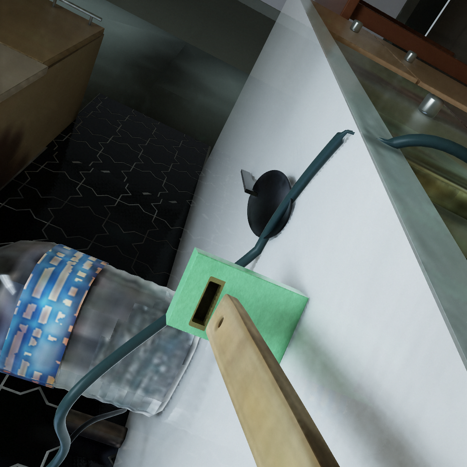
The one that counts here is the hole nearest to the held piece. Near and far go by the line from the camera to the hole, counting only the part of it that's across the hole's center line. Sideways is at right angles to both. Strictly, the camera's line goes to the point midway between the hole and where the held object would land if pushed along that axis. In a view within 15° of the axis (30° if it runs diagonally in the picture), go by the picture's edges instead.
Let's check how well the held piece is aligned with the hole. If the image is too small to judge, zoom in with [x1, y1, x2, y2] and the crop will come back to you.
[160, 260, 280, 380]
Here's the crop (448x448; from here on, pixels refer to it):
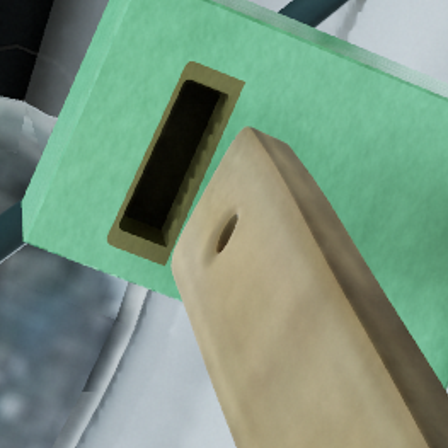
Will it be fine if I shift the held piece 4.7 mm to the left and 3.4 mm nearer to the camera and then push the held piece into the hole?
No. Turn the held piece 4° anticlockwise, as seen from its back end. Then make that move, and slide it straight in.
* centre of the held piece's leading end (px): [223, 197]
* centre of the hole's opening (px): [175, 162]
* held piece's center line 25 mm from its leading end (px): [248, 250]
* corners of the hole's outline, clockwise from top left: [183, 76], [232, 96], [166, 247], [117, 228]
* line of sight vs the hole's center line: 15°
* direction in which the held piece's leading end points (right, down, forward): [-0.17, -0.13, 0.98]
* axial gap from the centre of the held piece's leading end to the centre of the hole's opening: 16.8 mm
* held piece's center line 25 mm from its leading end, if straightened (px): [245, 245]
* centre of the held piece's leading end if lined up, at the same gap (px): [185, 190]
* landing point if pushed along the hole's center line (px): [210, 169]
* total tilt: 2°
